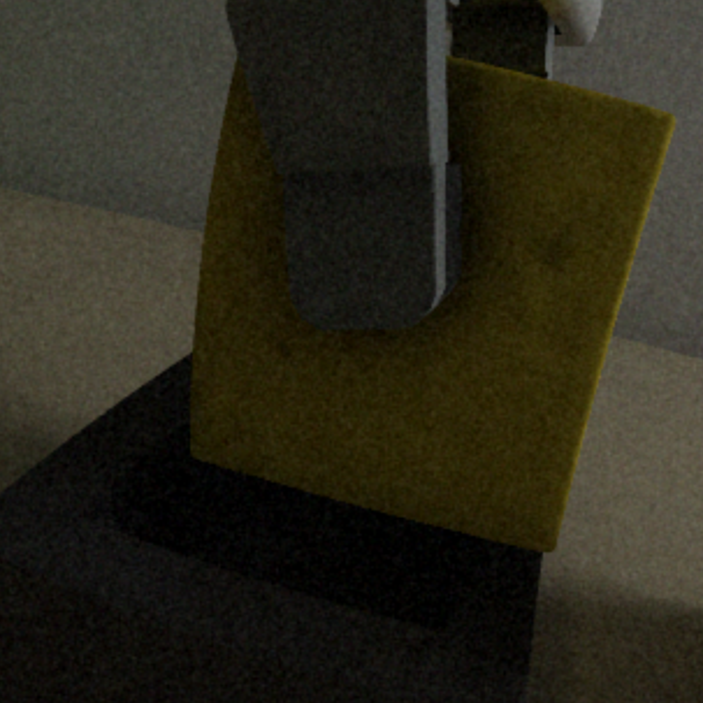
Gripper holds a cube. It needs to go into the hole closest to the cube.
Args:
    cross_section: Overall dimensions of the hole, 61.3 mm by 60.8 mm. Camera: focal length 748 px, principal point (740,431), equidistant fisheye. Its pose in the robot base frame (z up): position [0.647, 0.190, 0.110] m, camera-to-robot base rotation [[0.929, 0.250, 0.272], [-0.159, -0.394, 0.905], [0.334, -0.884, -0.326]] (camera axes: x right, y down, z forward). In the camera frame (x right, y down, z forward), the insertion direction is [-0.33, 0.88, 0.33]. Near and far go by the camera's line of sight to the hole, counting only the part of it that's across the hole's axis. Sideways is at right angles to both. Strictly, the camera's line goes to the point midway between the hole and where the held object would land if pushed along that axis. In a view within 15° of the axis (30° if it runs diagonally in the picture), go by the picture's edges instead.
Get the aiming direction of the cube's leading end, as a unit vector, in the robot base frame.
[0.02, -0.01, -1.00]
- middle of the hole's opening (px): (312,479)

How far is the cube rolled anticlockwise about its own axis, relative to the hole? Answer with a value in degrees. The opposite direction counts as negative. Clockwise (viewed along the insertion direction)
-1

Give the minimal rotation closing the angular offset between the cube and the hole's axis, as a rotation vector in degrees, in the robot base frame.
[0, 1, 0]

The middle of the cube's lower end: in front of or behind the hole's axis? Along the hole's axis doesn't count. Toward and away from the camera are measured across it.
behind

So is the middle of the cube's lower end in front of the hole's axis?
no

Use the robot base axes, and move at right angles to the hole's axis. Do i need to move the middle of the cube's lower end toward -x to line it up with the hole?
yes
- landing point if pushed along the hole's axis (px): (402,477)
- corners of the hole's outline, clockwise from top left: (78,516), (236,378), (497,450), (444,631)
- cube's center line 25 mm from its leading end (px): (434,298)

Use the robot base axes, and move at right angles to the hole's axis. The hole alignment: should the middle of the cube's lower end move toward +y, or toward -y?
-y
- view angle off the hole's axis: 59 deg

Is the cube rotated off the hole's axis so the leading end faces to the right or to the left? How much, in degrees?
right, 1 deg

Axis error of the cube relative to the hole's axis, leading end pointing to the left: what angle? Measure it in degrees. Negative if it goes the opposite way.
-1

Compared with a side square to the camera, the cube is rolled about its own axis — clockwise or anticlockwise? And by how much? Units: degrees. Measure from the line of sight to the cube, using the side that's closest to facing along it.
clockwise, 12 deg
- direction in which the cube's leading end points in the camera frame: [-0.31, 0.89, 0.33]
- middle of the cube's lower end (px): (410,431)
